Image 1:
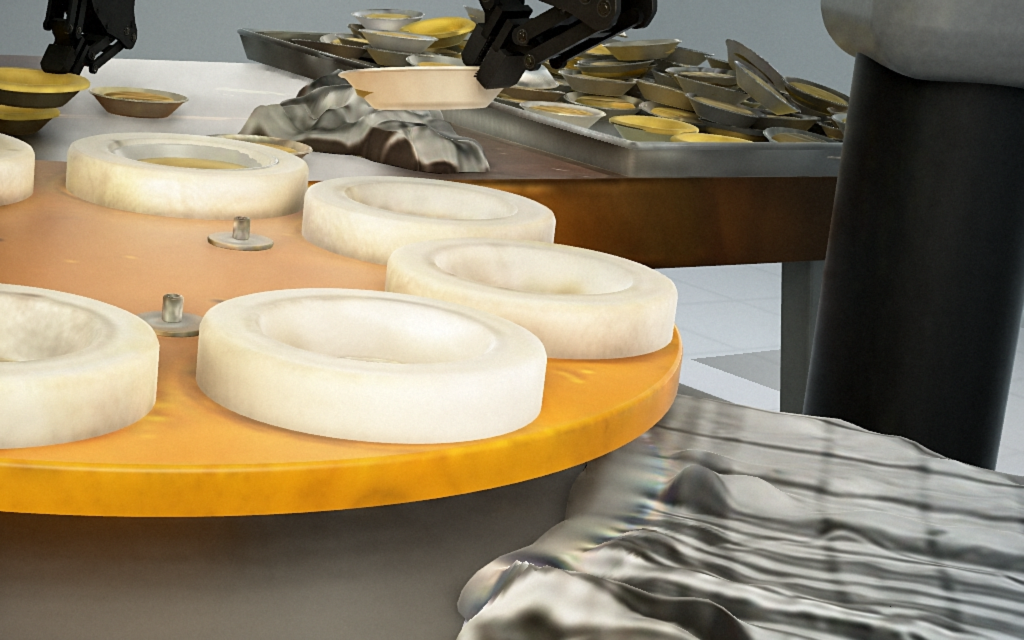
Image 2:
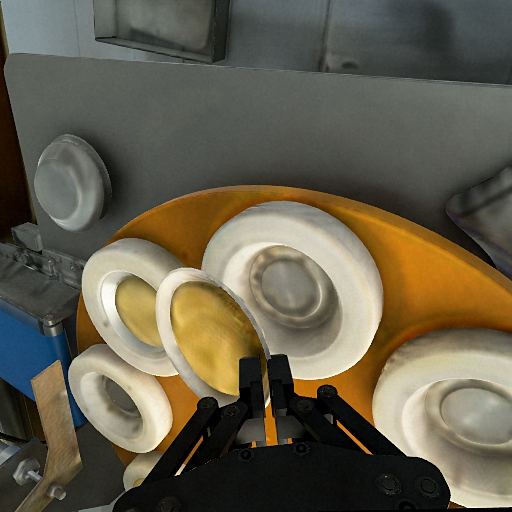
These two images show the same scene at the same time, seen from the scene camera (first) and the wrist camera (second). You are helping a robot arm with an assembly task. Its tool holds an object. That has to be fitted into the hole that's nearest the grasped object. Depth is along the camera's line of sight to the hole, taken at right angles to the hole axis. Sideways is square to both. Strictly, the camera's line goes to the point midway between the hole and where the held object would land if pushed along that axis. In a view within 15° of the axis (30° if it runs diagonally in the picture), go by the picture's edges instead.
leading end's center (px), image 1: (430, 108)
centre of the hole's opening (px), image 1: (431, 201)
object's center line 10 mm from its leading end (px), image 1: (430, 83)
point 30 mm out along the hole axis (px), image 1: (438, 129)
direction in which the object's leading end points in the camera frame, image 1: [0.02, 1.00, 0.08]
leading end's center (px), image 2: (229, 330)
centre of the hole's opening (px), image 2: (279, 303)
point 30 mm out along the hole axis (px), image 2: (253, 332)
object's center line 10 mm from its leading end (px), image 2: (214, 340)
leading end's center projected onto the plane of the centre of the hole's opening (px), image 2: (264, 294)
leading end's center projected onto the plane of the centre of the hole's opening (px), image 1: (421, 197)
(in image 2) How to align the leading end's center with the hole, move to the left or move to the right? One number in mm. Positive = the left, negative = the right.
-9.0
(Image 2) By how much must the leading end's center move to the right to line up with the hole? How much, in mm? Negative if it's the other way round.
+9.0
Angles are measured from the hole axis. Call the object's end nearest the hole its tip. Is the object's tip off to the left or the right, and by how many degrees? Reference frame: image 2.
The right, 10°
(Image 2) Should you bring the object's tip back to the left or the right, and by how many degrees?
The left, 10°
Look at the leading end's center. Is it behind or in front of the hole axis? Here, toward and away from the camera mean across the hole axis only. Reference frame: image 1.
behind
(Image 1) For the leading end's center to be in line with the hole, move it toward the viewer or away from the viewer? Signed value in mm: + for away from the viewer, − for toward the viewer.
-8.5
